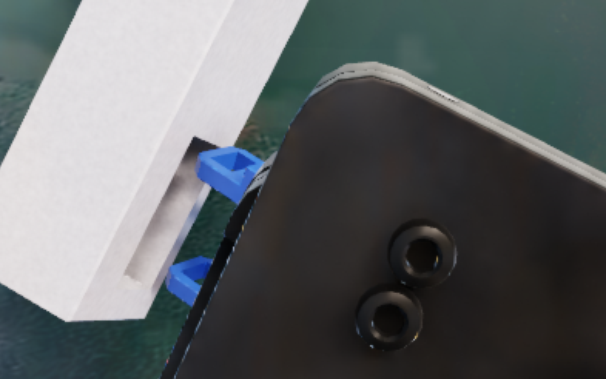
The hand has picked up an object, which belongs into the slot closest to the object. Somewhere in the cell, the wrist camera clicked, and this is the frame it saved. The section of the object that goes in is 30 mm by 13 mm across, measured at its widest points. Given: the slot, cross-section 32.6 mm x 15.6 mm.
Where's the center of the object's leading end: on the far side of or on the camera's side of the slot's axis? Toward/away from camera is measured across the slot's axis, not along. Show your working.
Leading end at (196, 214), slot at (170, 216)
Gap along the axis ≈ 1.9 mm
Pushed straight in, it lands at (188, 210)
Its miss has a component of 12.4 px away from the camera
Scale that way ≈ 1.94 px/mm
Offset = 12.4 / 1.94 = 6.4 mm
Final answer: Far side

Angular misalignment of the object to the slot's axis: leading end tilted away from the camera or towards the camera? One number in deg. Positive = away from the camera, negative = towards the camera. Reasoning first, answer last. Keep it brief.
Leading end at (196, 214)
10 mm back along its center line: (233, 239)
If it were straight, that would be at (238, 238)
The difference has a component of 3.0 px towards the camera
At about 1.63 px/mm, that's 3.0 / 1.63 = 1.8 mm
Its back end leans asin(1.8 / 10) = 10° that way, so its leading end points away from the camera
Final answer: +10

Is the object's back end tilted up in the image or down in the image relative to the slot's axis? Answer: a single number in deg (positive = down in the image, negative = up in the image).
+4

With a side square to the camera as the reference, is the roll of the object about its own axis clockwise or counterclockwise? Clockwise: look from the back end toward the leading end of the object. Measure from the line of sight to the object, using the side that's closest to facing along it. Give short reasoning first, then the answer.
Across its leading end, its midline runs from (180, 276) to (214, 148)
Square to the camera, that would run from (154, 276) to (238, 153)
So it's rolled about 33° counterclockwise
Final answer: Counterclockwise

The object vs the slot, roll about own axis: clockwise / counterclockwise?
Counterclockwise
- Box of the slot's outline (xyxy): [115, 135, 223, 290]
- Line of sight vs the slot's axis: 68 degrees
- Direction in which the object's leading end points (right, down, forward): [-0.79, -0.52, 0.32]
